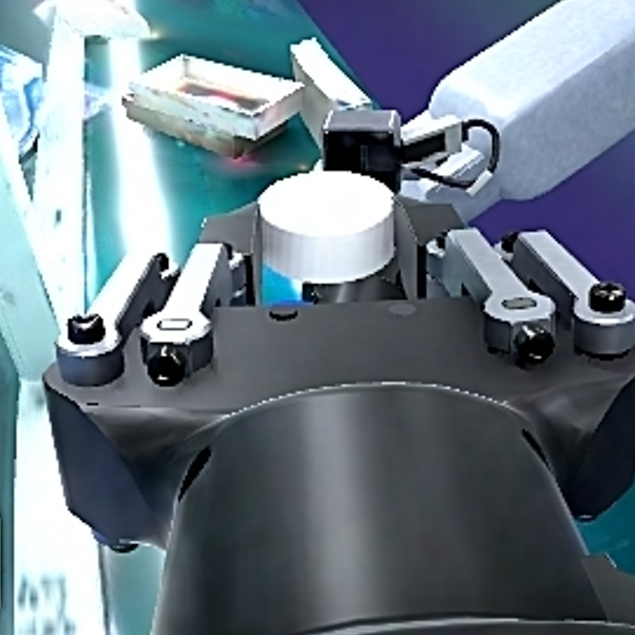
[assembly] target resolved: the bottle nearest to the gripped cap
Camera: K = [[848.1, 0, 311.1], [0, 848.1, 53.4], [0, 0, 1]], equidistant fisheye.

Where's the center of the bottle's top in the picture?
[289, 332]

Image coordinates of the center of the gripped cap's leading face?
[327, 248]

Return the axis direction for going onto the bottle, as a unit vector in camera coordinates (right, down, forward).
[0.04, 0.93, 0.37]

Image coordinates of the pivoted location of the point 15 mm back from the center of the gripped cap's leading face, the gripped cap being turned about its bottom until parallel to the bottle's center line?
[326, 201]

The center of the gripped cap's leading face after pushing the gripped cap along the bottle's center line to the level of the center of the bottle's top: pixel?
[330, 316]

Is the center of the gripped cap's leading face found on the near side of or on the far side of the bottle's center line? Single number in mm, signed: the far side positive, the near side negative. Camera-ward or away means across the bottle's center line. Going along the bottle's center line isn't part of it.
6.1

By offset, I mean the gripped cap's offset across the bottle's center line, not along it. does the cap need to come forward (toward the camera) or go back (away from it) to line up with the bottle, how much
forward, 6.1 mm

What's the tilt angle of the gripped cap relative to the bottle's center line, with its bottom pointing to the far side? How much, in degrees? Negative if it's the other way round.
-5

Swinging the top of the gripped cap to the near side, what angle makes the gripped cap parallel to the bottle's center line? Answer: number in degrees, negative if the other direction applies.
5

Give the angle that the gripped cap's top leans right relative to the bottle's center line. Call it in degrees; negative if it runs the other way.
0

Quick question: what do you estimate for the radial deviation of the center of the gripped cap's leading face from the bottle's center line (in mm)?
13.3 mm

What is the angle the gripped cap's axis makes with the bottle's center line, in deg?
5 deg
